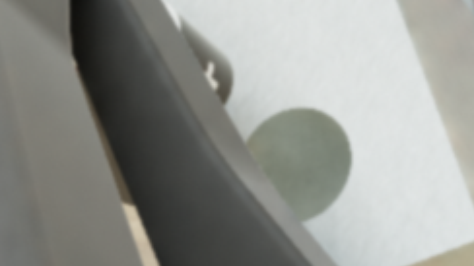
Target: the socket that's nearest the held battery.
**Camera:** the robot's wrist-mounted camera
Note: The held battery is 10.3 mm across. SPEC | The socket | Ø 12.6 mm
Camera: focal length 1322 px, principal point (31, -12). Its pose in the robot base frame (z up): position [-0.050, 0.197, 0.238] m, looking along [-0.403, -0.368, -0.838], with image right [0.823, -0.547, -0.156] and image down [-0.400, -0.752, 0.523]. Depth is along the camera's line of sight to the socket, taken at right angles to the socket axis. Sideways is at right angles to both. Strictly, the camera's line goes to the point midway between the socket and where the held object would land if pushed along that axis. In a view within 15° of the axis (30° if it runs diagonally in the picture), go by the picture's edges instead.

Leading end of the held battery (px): (200, 97)
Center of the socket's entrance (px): (293, 164)
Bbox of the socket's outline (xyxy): [237, 107, 351, 223]
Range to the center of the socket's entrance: 13.9 cm
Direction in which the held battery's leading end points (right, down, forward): [0.63, 0.50, 0.60]
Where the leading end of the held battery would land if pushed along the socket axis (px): (233, 124)
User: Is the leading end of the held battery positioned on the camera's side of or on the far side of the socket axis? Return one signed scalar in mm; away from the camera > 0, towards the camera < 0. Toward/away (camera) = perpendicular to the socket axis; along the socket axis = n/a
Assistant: 8.8
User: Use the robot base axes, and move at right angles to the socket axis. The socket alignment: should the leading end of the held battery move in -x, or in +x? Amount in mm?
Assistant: 5.4 mm +x
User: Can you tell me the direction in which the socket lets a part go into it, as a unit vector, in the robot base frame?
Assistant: [0.00, -0.89, -0.45]
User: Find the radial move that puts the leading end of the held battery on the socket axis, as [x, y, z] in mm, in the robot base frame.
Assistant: [5.4, -3.2, 6.3]
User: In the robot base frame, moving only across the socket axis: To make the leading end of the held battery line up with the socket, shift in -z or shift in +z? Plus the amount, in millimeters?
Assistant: 6.3 mm +z
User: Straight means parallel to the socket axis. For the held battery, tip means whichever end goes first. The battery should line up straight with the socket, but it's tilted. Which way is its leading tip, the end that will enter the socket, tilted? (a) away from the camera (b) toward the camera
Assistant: b
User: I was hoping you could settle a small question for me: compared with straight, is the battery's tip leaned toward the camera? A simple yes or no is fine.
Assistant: Yes
